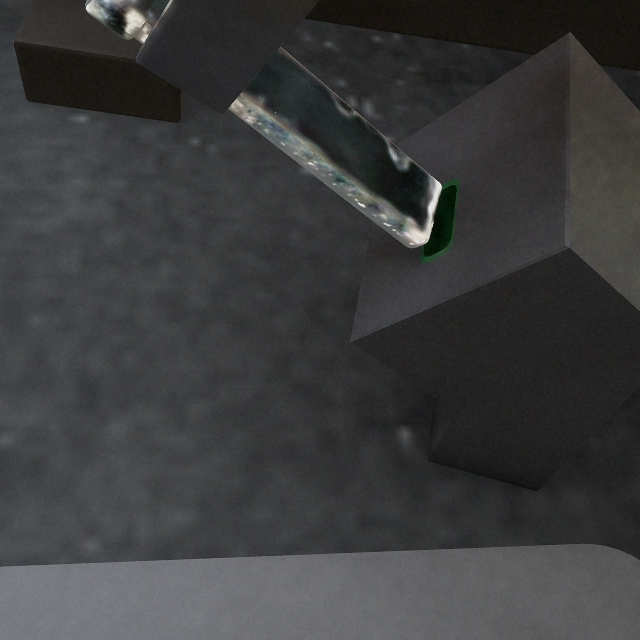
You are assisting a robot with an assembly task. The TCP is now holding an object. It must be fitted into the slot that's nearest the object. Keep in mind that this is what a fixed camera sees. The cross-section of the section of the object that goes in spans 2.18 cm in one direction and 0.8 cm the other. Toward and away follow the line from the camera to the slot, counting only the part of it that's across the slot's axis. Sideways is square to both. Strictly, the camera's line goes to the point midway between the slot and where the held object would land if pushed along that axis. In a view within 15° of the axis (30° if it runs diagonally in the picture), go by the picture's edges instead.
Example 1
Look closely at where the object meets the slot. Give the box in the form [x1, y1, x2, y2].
[230, 0, 530, 300]
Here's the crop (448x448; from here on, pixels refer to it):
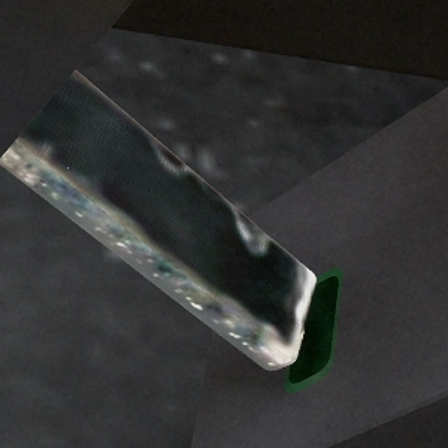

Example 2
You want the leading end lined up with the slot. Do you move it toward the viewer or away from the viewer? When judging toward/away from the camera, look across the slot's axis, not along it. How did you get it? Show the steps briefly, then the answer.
Leading end at [297, 326], slot at [313, 328]
Gap along the axis ≈ 2.2 mm
Pushed straight in, it lands at [305, 333]
Its miss has a component of 3.6 px away from the viewer
Scale that way ≈ 2.79 px/mm
Offset = 3.6 / 2.79 = 1.3 mm
Final answer: toward

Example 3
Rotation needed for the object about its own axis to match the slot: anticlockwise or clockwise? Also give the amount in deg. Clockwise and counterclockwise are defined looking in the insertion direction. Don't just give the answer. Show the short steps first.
Across its leading end, its midline runs from [286, 372] to [309, 283]
Matched to the slot, that would run from [291, 369] to [303, 286]
So it's rolled about 8° clockwise
Final answer: 8° anticlockwise

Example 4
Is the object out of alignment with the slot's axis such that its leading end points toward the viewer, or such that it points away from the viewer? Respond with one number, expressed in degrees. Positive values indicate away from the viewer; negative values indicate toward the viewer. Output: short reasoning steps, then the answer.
If it were straight, the object would be seen about 59° from end-on
It's seen about 60° from end-on
Its rear end leans 60 - 59 = 1° away from the viewer, so its leading end points toward the viewer
Final answer: -1
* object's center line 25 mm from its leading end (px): [202, 249]
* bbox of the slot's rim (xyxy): [289, 276, 338, 382]
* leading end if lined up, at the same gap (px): [306, 322]
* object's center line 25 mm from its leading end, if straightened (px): [203, 250]
